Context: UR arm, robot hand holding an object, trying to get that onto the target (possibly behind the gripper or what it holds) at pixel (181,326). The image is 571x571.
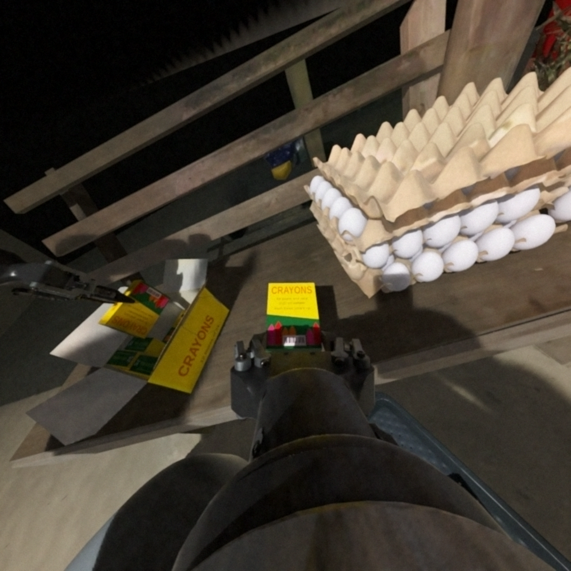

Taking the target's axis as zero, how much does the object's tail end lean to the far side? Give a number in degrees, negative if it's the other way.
-2

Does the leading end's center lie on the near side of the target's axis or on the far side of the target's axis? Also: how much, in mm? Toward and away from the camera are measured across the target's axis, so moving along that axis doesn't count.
Hard to tell from this view: somewhere between 19 mm to the near side and 1 mm to the near side. I'd look again from closer, or from another side.

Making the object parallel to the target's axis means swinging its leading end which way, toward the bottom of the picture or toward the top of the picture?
Down

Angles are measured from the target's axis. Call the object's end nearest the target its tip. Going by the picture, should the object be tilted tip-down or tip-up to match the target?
tip-down

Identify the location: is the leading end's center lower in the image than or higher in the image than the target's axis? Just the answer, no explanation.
Lower

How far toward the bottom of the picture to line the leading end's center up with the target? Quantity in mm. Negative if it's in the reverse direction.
-10

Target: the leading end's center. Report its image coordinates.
(154, 316)

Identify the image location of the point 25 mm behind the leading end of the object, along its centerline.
(143, 310)

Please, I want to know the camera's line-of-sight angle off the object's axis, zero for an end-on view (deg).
63

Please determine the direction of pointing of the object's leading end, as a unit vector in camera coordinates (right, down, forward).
[0.33, 0.59, 0.74]

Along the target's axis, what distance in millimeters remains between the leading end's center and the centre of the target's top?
Unclear at this size: roughly 35 to 87 mm. A closer look would help.

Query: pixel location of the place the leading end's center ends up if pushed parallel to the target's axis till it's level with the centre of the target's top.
(179, 330)

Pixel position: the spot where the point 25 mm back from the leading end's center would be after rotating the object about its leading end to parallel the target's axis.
(144, 310)
